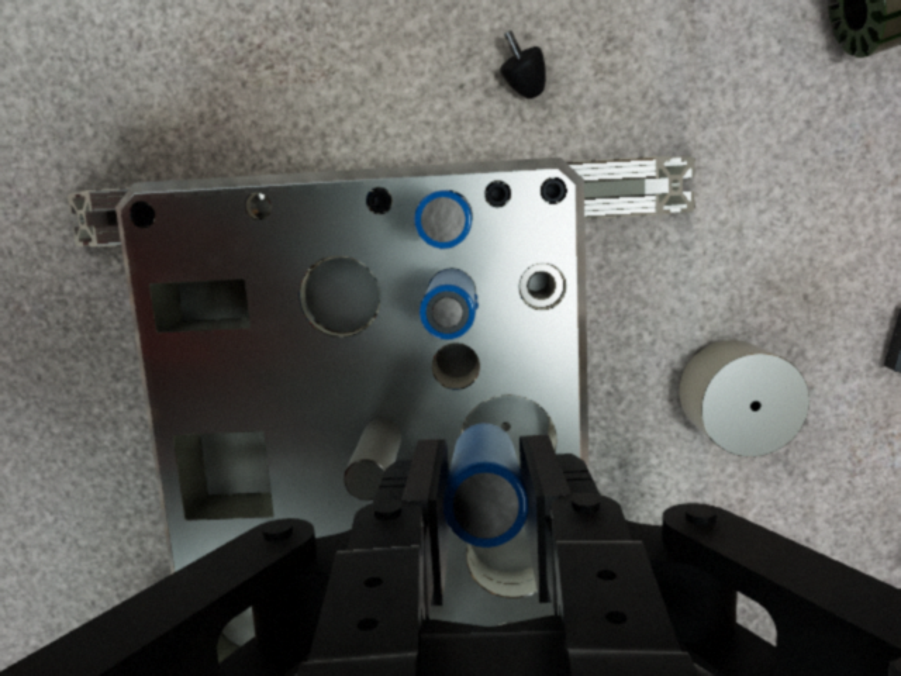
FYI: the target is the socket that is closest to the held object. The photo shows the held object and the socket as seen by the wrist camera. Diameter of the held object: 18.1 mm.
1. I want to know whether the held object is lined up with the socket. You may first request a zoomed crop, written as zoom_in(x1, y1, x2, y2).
zoom_in(270, 250, 680, 660)
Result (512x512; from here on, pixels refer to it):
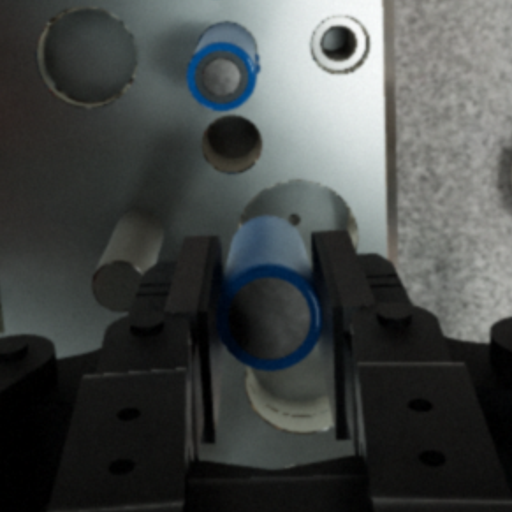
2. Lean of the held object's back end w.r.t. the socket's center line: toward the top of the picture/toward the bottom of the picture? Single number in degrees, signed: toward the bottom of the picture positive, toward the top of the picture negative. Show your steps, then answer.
Leading end at x=267, y=252
50 mm back along its center line: x=268, y=299
If it were straight, that would be at x=274, y=350
The difference has a component of 48.4 px toward the top of the picture
At about 5.03 px/mm, that's 48.4 / 5.03 = 9.6 mm
Its back end leans asin(9.6 / 50) = 11° that way, so its leading end points toward the bottom of the picture
Answer: -11
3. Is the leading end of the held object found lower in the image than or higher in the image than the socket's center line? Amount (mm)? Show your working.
Leading end at x=267, y=252, socket at x=232, y=144
Gap along the axis ≈ 66.3 mm
Pushed straight in, it lands at x=261, y=177
Its miss has a component of 32.3 px toward the bottom of the picture
Scale that way ≈ 3.01 px/mm
Offset = 32.3 / 3.01 = 10.7 mm
Answer: Lower, 10.7 mm
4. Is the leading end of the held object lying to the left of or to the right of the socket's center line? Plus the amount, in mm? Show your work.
Leading end at x=267, y=252, socket at x=232, y=144
Gap along the axis ≈ 66.3 mm
Pushed straight in, it lands at x=261, y=177
Its miss has a component of 30.0 px right
Scale that way ≈ 3.11 px/mm
Offset = 30.0 / 3.11 = 9.6 mm
Answer: Right, 9.6 mm
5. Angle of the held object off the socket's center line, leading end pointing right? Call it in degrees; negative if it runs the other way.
1
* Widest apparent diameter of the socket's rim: 58 px
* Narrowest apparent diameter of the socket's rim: 55 px
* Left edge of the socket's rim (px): x=202, y=144
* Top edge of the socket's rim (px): x=232, y=116
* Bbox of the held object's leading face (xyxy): [230, 215, 304, 289]
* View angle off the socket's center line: 14°
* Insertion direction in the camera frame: [0.02, -0.20, 0.98]
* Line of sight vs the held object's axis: 10°
